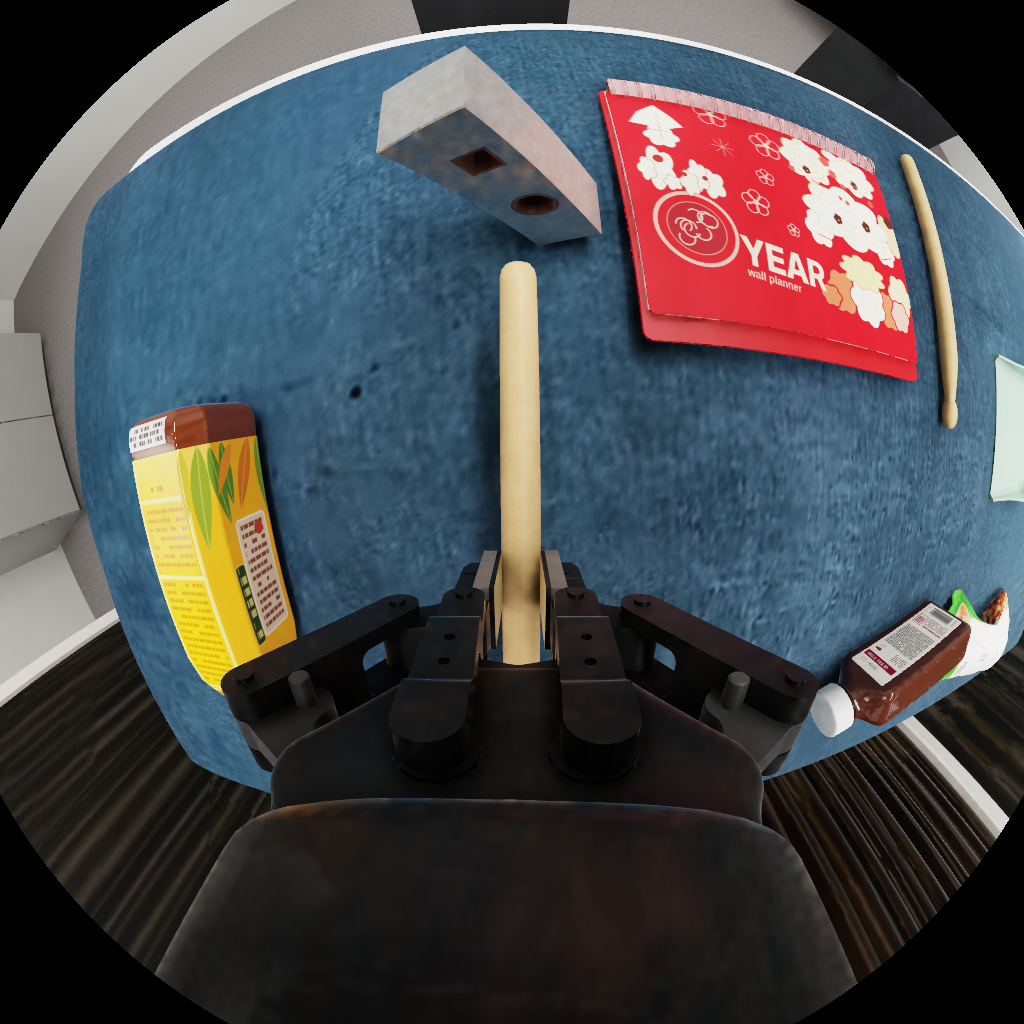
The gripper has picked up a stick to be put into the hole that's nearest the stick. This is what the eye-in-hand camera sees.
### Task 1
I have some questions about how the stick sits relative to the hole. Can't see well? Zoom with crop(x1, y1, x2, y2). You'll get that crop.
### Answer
crop(330, 180, 610, 460)
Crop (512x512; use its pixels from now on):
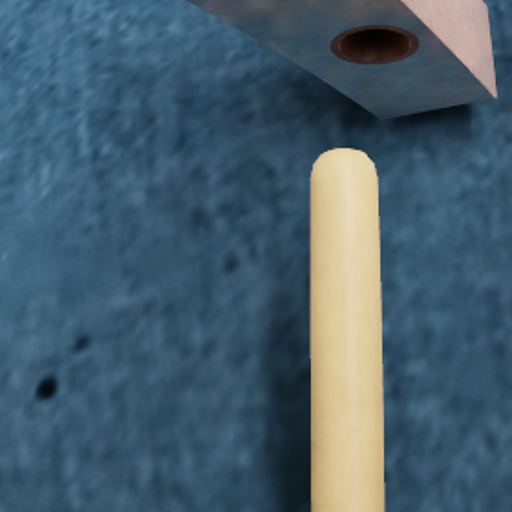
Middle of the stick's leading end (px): (343, 151)
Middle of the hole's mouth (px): (374, 45)
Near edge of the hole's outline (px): (374, 28)
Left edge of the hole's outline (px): (338, 47)
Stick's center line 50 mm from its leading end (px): (347, 393)
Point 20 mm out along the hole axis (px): (379, 122)
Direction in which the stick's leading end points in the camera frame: [-0.01, -0.97, -0.24]
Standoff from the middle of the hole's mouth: 30.1 mm
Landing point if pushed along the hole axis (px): (337, 28)
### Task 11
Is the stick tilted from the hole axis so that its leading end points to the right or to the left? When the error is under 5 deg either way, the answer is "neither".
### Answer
neither
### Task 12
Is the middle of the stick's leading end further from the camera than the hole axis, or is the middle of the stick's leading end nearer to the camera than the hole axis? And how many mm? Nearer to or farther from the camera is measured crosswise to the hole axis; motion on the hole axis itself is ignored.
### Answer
Nearer, 8.8 mm
